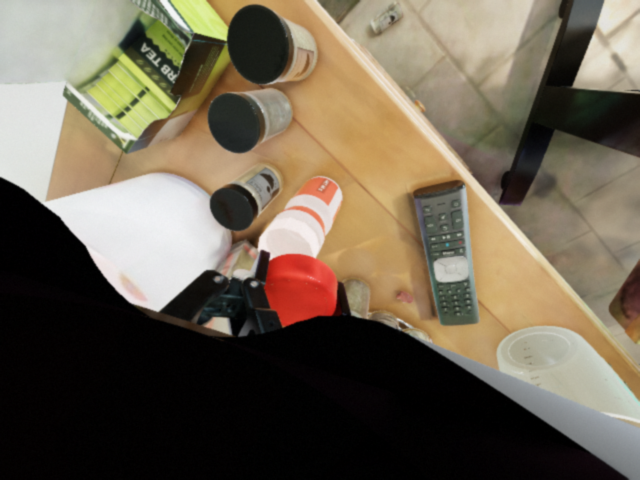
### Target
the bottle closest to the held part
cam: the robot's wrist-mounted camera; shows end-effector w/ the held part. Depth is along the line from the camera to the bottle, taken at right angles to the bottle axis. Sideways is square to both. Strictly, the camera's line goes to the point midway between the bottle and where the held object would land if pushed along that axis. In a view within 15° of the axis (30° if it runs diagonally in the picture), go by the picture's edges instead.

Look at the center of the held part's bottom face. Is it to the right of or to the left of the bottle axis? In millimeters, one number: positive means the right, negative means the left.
18.8

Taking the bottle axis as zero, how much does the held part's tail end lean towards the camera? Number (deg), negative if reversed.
-2

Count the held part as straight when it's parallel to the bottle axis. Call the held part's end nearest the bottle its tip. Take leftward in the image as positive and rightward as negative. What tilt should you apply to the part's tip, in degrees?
-10°

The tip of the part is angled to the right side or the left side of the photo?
It is angled to the left side.
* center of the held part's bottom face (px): (298, 282)
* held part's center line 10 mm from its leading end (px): (296, 293)
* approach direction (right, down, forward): [0.22, -0.51, 0.83]
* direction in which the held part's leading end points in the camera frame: [0.08, -0.60, 0.80]
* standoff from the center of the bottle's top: 30.5 mm
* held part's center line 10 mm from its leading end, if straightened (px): (294, 292)
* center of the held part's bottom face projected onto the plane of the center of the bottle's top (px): (309, 258)
